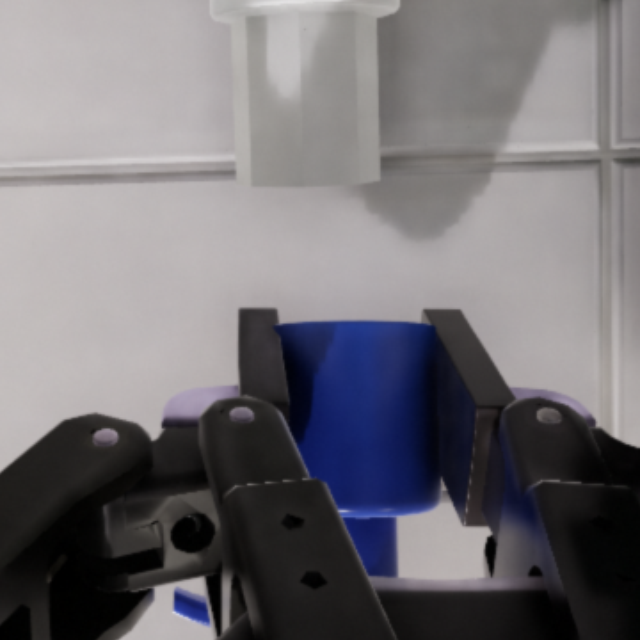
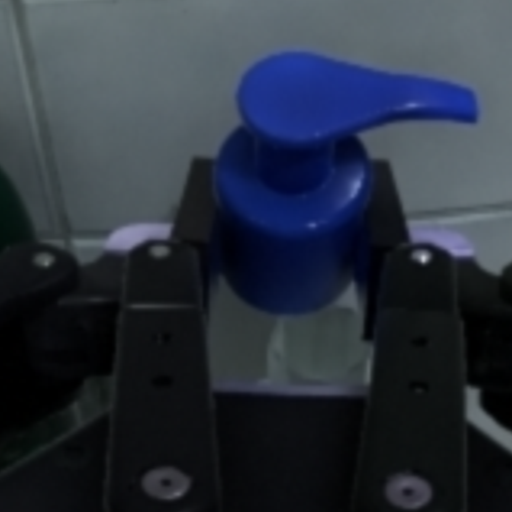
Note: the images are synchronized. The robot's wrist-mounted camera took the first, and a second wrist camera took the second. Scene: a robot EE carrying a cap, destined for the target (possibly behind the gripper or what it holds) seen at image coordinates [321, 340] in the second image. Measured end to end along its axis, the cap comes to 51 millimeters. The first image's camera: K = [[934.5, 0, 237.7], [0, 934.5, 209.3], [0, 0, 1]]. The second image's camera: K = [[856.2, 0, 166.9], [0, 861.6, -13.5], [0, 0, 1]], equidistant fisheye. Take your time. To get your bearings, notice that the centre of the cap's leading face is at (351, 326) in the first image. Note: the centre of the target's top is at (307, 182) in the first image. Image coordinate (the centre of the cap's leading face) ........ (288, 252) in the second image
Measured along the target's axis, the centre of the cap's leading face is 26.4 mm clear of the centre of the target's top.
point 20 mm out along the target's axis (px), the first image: (310, 295)
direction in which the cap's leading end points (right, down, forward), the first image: [0.00, -0.98, 0.19]
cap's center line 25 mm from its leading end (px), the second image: (292, 184)
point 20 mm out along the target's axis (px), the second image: (323, 279)
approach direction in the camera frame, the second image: [0.09, 0.90, 0.42]
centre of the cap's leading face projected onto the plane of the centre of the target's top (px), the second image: (289, 334)
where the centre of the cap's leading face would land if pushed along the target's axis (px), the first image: (348, 180)
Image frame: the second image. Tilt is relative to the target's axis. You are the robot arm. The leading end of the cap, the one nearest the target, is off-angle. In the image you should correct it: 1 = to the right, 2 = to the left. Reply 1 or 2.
1
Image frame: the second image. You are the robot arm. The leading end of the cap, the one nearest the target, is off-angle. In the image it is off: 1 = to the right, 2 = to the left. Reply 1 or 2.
2
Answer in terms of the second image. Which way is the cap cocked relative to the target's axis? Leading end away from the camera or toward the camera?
away
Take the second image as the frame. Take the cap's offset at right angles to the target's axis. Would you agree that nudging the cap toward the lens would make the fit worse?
No
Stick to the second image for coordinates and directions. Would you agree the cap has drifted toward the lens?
No
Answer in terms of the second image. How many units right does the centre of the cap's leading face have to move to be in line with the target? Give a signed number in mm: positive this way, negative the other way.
7.4
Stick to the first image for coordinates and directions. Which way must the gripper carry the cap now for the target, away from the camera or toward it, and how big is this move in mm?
Toward the camera, 2.8 mm.
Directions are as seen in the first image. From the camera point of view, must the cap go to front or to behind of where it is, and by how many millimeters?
To front, 2.8 mm
